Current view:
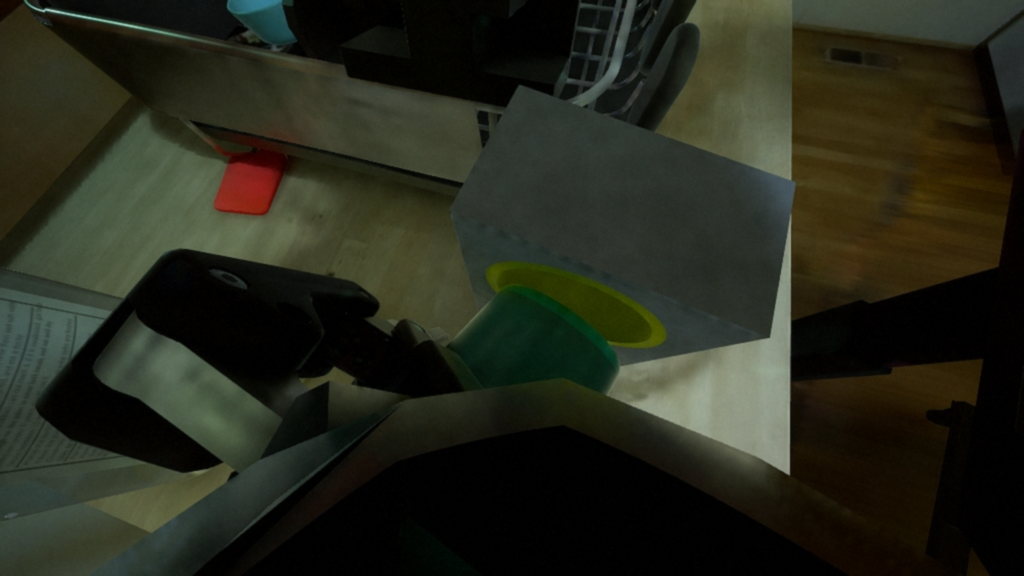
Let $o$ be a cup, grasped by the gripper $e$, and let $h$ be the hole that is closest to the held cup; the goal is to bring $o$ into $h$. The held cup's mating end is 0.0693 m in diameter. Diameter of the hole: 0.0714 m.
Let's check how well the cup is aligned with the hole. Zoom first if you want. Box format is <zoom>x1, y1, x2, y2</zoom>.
<zoom>470, 150, 760, 440</zoom>
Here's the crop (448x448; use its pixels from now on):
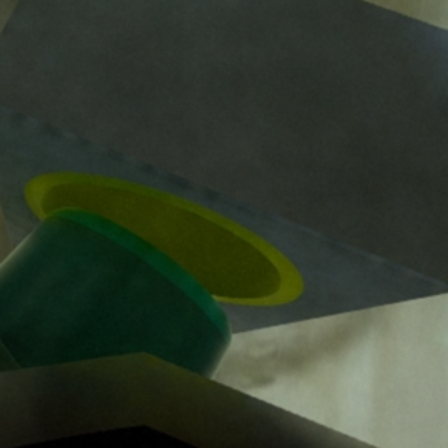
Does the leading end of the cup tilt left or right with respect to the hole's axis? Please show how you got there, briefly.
Leading end at (137, 274)
20 mm back along its center line: (98, 328)
If it were straight, that would be at (113, 337)
The difference has a component of 17.0 px left
At about 3.5 px/mm, that's 17.0 / 3.5 = 4.9 mm
Its back end leans asin(4.9 / 20) = 14° that way, so its leading end points right
Answer: right
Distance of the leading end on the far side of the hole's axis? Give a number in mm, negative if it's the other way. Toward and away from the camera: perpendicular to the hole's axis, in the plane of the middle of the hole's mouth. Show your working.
Leading end at (137, 274), hole at (152, 247)
Gap along the axis ≈ 7.6 mm
Pushed straight in, it lands at (146, 252)
Its miss has a component of 6.8 px away from the camera
Scale that way ≈ 0.97 px/mm
Offset = 6.8 / 0.97 = 7.0 mm
Answer: 7.0
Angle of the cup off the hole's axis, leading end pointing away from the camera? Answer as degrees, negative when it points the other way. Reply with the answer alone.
2
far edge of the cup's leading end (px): (128, 296)
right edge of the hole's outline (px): (273, 293)
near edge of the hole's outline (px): (169, 203)
